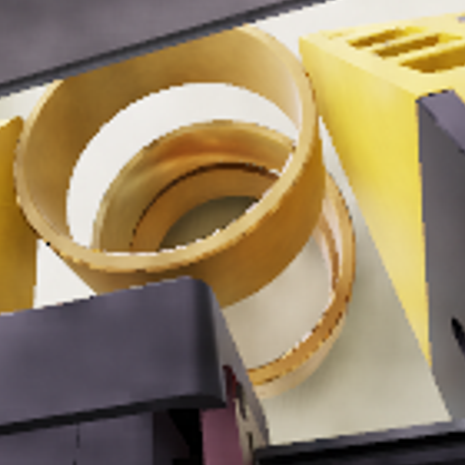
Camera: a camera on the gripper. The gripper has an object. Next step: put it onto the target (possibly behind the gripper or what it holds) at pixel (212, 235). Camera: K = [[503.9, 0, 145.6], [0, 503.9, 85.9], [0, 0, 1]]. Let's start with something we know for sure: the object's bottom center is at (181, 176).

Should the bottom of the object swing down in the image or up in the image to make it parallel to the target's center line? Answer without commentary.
Up
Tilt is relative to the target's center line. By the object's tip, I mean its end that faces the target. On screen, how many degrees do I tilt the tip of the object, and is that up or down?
10.0°, up
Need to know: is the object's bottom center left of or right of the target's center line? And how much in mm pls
Left, 4.4 mm
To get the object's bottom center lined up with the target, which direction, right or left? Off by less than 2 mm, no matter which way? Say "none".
Right
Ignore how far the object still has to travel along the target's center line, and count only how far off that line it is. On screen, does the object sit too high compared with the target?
Yes
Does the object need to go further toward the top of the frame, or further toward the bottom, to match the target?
Further toward the bottom
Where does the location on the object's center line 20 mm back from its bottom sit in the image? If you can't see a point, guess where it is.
(158, 128)
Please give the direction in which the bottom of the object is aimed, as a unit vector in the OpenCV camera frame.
[0.31, 0.66, 0.68]
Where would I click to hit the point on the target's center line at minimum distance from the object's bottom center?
(201, 219)
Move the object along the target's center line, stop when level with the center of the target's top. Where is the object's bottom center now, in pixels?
(193, 194)
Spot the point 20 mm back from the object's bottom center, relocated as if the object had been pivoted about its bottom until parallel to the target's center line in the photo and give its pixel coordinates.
(159, 140)
